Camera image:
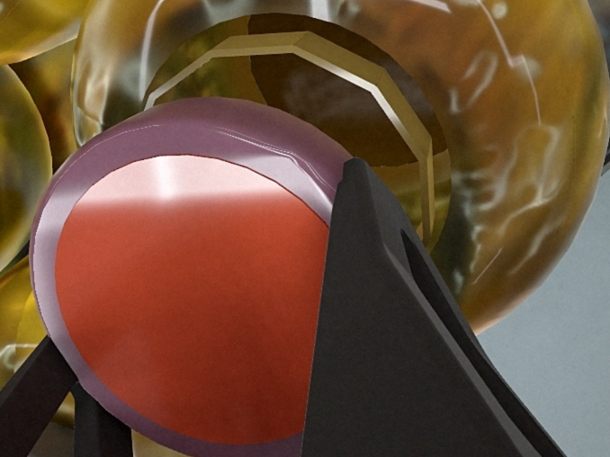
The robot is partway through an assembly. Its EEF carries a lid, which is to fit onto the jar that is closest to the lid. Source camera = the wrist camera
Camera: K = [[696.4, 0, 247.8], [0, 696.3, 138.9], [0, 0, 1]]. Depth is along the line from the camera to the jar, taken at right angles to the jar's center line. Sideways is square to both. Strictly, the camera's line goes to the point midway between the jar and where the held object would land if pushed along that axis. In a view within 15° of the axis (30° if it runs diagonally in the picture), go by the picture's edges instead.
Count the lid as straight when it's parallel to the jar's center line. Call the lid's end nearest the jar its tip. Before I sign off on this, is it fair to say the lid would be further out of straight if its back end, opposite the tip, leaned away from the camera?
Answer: No
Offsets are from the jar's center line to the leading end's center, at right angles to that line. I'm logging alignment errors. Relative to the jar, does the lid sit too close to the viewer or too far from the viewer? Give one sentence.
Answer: It sits too far from the viewer.
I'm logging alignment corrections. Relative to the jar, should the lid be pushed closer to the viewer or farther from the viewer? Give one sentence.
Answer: It should be pushed closer to the viewer.
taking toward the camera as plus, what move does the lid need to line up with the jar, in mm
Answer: +16.3 mm
